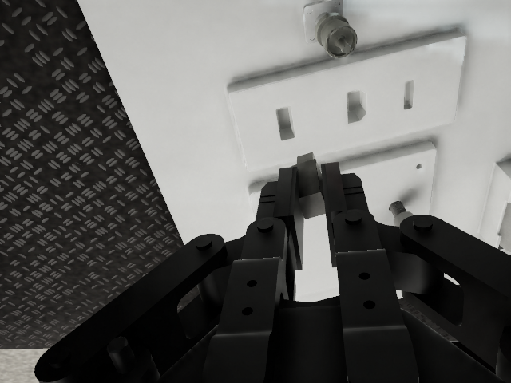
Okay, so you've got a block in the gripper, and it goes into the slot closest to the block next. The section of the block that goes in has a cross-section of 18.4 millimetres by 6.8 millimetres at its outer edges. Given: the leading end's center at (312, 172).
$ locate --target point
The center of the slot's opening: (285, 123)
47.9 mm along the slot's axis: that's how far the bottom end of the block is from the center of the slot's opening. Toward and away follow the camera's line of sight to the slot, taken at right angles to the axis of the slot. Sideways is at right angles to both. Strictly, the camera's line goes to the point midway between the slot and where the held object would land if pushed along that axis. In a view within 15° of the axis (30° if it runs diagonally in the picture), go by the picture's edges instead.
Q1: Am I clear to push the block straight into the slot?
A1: Not yet. Tilt the block's tail end 10° to the right and 14° further from the camera, pivoting on its leading end. Twist it 12° clockwise, as seen from its tail end. Move the block 2.9 mm to the left and 5.1 mm further from the camera. Then push it straight in.

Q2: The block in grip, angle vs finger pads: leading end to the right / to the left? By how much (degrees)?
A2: 0°

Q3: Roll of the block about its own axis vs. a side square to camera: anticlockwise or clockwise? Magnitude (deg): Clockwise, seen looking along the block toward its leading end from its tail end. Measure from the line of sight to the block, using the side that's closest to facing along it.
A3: 18° anticlockwise
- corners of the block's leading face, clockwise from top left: (296, 156), (312, 151), (326, 188), (311, 192)
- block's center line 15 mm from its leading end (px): (312, 191)
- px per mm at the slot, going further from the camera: 1.6
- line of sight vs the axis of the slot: 35°
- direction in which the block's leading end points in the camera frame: [0.10, -0.52, 0.85]
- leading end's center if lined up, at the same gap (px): (308, 183)
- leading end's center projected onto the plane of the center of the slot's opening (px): (288, 113)
